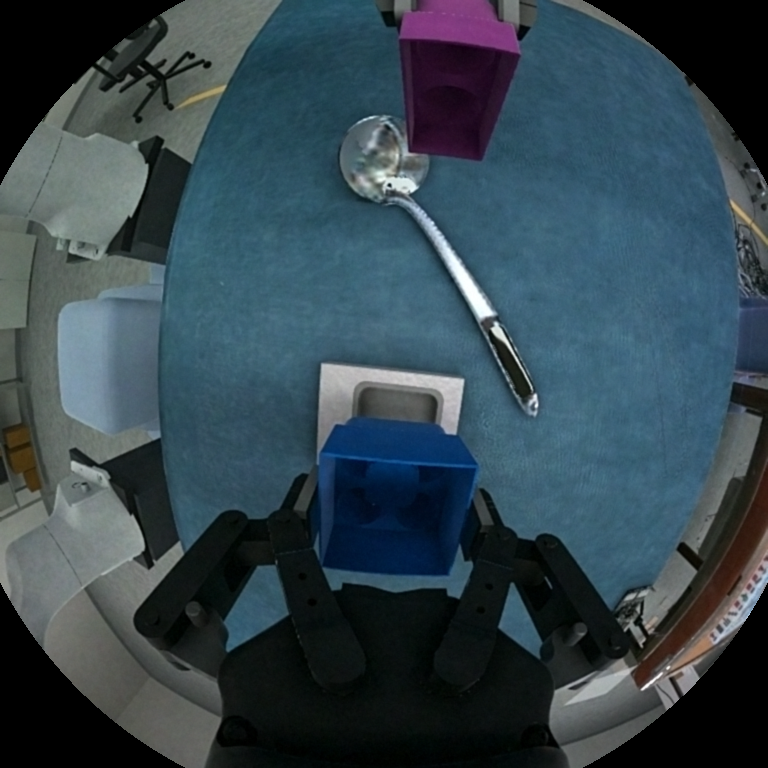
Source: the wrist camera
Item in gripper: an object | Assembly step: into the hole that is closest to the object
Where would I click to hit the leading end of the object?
x=391, y=467
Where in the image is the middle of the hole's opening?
x=394, y=428
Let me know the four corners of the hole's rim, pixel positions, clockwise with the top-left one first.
x=359, y=385, x=439, y=394, x=428, y=468, x=353, y=458
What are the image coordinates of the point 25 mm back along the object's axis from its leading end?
x=391, y=488
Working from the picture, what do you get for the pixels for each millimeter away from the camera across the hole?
1.2
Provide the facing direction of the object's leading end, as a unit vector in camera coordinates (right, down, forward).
[0.01, -0.18, 0.98]
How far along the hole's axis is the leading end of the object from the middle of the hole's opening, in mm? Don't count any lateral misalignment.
Unclear at this size: about 40 to 64 mm. A closer look would settle it.
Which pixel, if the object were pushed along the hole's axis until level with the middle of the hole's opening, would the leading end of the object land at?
x=397, y=435
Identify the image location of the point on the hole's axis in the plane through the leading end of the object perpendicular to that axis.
x=387, y=458
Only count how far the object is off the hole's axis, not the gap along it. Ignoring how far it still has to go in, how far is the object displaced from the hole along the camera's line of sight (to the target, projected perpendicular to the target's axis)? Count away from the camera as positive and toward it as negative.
+4.9 mm
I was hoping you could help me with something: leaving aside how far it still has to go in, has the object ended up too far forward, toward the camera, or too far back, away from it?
back
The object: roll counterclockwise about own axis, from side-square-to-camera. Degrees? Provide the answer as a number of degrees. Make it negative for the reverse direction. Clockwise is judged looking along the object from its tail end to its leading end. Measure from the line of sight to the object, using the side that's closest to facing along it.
-7
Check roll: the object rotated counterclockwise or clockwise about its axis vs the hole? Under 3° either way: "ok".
ok
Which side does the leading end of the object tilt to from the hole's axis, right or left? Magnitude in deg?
6° left
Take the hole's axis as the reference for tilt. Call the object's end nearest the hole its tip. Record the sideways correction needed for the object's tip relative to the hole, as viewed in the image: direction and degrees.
Right, 6°
